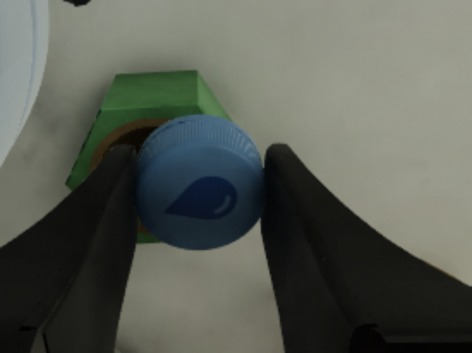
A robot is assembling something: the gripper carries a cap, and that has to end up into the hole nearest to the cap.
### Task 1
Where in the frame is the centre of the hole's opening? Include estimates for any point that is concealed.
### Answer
(157, 179)

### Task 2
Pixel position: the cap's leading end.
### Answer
(199, 169)

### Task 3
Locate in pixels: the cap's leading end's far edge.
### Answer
(195, 220)

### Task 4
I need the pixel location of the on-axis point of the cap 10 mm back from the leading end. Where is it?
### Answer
(200, 193)

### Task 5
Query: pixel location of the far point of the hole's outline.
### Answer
(155, 227)

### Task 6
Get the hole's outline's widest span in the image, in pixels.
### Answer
118 px

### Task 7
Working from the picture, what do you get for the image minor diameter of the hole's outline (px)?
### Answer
101 px

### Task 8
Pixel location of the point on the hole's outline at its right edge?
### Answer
(215, 181)

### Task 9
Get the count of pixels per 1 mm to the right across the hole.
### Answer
3.7

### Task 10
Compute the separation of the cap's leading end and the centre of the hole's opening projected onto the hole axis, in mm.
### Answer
9.1 mm

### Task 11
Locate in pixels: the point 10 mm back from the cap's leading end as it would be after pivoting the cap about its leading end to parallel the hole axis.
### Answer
(199, 191)

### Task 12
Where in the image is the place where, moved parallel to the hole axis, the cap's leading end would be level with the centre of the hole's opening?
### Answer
(198, 153)

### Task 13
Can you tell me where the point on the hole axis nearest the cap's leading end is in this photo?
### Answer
(154, 197)

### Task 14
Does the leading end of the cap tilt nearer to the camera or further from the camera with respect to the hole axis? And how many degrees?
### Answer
nearer, 3°

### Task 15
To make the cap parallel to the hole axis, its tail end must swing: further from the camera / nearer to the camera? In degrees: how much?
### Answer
nearer, 3°

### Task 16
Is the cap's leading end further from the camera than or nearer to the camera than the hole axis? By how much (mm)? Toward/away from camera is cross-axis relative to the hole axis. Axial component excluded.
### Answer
nearer, 8.7 mm

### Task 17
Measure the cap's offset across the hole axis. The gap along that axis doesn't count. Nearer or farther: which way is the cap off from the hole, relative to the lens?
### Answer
Nearer
